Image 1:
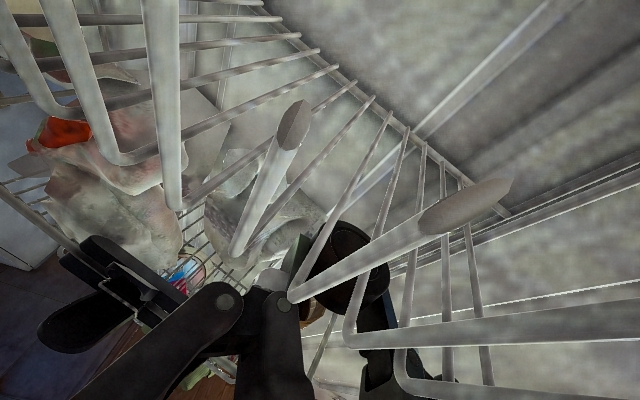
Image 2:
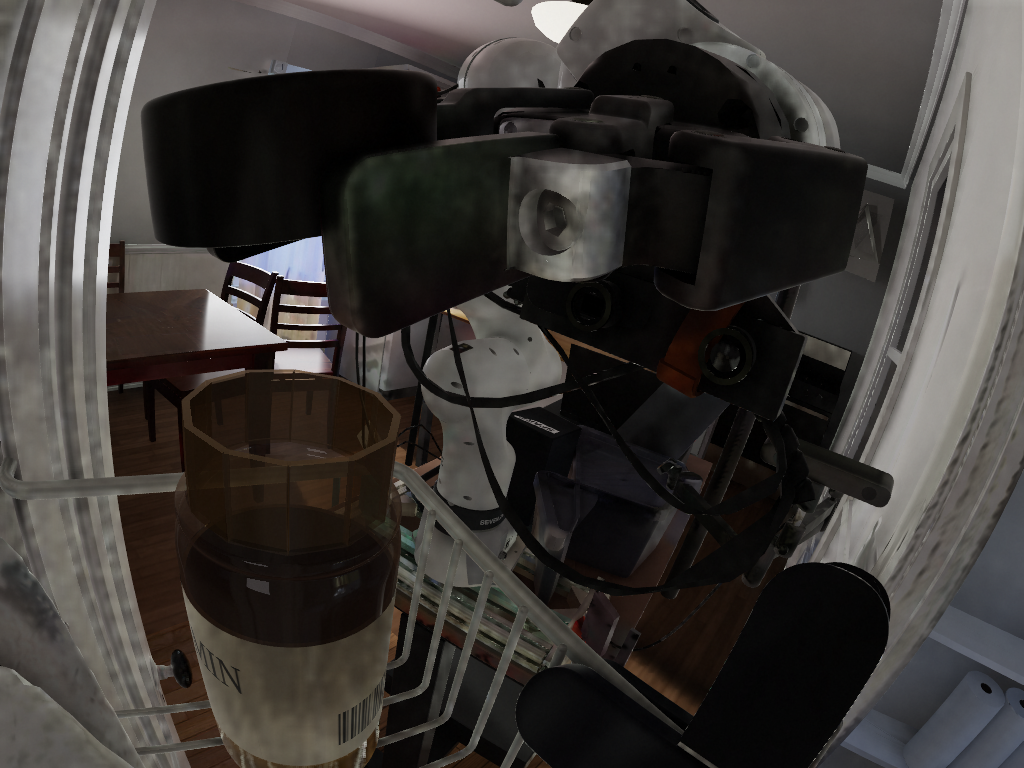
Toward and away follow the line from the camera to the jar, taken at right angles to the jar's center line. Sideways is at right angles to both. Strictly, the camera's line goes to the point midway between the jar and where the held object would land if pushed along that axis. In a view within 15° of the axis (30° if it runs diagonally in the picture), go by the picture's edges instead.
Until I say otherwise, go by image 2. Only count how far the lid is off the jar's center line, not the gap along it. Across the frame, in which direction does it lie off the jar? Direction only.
left
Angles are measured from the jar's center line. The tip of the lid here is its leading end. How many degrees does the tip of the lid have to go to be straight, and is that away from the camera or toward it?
8°, toward the camera
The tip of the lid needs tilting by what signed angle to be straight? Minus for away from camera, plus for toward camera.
+8°
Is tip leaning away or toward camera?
away
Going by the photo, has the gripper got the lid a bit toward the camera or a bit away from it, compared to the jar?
A bit away from the camera, 1.4 mm.
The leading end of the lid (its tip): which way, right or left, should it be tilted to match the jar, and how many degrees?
Left, 14°
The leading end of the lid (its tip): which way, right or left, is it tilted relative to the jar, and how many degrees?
Right, 14°
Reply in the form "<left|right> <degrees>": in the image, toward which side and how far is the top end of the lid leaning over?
left 14
